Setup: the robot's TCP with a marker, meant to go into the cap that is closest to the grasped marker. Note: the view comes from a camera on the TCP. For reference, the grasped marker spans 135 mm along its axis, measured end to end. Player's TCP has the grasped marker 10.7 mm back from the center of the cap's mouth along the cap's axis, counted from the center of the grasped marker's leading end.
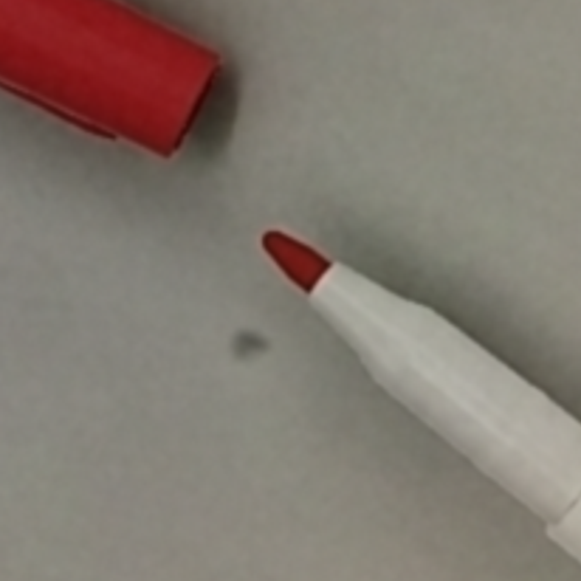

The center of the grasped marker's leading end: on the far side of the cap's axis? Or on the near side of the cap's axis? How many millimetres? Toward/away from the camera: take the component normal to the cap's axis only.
Hard to tell from this view: probably between 20.0 mm to the near side and 1.0 mm to the near side. I'd look again from closer, or from another side.

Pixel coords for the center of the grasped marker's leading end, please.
(264, 234)

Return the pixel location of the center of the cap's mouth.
(196, 108)

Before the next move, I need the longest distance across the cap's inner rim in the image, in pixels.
102

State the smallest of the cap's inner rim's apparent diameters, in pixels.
5

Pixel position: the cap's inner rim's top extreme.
(219, 62)

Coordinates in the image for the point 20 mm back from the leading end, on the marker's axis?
(441, 375)

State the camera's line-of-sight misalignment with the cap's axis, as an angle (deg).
87.0

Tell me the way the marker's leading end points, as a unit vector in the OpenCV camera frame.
[-0.78, -0.61, 0.14]

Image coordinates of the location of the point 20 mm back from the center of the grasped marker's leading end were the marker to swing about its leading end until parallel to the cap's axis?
(464, 333)

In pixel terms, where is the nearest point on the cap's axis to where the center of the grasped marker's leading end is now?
(300, 160)

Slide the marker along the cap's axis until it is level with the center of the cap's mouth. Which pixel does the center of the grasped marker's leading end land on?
(156, 180)
